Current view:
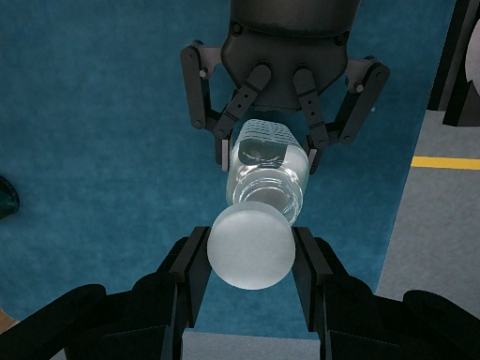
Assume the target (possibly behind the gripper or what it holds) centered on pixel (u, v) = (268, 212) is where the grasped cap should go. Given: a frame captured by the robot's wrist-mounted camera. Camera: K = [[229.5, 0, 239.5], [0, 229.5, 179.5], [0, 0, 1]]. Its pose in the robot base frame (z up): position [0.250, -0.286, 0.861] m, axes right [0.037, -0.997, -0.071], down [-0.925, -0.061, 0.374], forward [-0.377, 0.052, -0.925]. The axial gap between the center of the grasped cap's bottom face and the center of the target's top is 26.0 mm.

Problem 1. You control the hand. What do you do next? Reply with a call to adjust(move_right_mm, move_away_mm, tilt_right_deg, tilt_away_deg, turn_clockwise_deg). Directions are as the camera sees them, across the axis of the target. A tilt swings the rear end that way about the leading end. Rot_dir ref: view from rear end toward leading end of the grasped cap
adjust(9.2, 0.2, -1, 7, 0)
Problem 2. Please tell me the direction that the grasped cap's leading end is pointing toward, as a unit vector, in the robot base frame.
[-0.13, 0.00, -0.99]
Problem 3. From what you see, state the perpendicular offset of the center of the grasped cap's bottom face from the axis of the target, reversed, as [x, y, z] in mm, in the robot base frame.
[0.6, -9.2, 0.0]
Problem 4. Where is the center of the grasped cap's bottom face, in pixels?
(251, 239)
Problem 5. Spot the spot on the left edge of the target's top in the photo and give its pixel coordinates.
(240, 212)
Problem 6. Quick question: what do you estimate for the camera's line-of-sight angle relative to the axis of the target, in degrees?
30 deg
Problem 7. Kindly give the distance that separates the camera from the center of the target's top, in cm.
13.5 cm
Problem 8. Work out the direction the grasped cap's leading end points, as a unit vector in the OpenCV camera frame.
[0.06, -0.25, 0.97]
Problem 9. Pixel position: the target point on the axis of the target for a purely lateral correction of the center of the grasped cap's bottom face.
(270, 239)
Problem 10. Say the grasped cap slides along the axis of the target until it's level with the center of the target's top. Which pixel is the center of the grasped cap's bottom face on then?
(252, 212)
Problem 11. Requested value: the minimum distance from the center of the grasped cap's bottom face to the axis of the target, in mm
9.2 mm
